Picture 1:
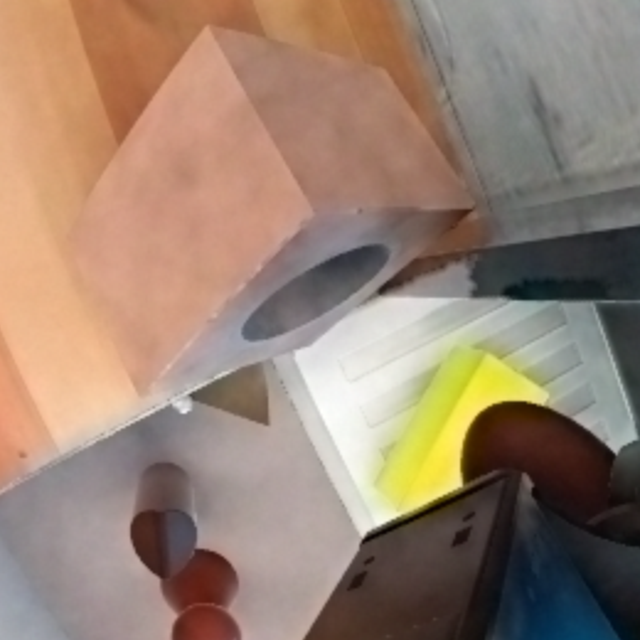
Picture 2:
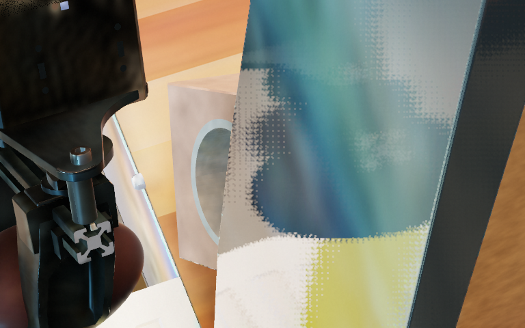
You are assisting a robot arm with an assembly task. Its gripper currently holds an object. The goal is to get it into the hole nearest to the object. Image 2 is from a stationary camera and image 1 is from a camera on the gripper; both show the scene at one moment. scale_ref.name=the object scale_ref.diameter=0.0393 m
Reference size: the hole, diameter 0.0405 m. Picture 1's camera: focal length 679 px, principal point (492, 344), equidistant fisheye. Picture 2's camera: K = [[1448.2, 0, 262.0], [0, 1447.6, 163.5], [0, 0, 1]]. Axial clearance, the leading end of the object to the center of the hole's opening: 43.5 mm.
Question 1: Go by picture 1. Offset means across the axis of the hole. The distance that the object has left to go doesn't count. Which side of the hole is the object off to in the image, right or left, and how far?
Right, 19 mm
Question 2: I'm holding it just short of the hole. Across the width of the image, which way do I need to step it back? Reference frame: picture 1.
To the left.
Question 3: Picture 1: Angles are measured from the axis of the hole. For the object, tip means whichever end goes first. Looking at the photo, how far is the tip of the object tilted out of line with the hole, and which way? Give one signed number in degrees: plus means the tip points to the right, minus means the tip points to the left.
-4°
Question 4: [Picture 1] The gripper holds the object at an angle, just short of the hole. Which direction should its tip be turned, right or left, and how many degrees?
Right, 4 degrees
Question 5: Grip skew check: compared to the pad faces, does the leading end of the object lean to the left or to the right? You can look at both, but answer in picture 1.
left
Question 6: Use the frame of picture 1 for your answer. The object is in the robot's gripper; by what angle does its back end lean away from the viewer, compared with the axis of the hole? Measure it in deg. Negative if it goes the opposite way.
+10
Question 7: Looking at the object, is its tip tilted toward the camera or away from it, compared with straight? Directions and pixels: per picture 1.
toward
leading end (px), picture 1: (483, 410)
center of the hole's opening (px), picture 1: (317, 294)
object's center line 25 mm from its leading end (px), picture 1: (544, 494)
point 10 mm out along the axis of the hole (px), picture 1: (338, 330)
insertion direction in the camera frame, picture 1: [-0.54, -0.84, 0.07]
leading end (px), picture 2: (139, 245)
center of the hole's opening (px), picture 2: (226, 186)
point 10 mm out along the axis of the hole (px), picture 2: (201, 191)
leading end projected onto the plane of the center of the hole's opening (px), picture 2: (254, 221)
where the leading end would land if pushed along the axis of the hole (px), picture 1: (384, 252)
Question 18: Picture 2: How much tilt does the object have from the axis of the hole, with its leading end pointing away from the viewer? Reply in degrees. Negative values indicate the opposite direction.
-5
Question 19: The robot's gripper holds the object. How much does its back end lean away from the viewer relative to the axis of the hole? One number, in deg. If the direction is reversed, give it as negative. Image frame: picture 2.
+5
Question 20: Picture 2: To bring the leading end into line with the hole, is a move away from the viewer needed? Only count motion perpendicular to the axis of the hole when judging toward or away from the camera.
yes
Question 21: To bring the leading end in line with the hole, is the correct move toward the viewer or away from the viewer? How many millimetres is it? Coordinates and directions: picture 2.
away, 13 mm
